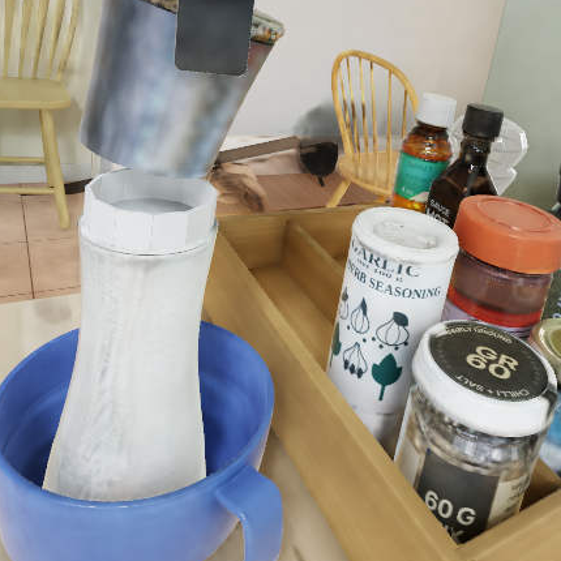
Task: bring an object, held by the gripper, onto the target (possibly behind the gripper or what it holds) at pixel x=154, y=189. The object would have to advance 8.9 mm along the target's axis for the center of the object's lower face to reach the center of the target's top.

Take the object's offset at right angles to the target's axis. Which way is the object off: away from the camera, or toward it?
away

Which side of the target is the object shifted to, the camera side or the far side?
The far side, 14.7 mm.

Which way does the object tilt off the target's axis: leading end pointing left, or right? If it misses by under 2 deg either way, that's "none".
Left

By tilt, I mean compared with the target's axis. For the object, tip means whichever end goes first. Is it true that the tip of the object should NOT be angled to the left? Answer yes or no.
yes

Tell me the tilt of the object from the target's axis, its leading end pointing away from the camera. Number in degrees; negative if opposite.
-1

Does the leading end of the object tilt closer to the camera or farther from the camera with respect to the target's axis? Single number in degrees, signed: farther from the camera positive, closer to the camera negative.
-1
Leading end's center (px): [147, 151]
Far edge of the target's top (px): [155, 167]
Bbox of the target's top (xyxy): [85, 167, 217, 215]
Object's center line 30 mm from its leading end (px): [172, 76]
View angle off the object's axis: 73 deg
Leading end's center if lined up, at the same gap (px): [156, 165]
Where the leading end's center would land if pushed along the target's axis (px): [145, 173]
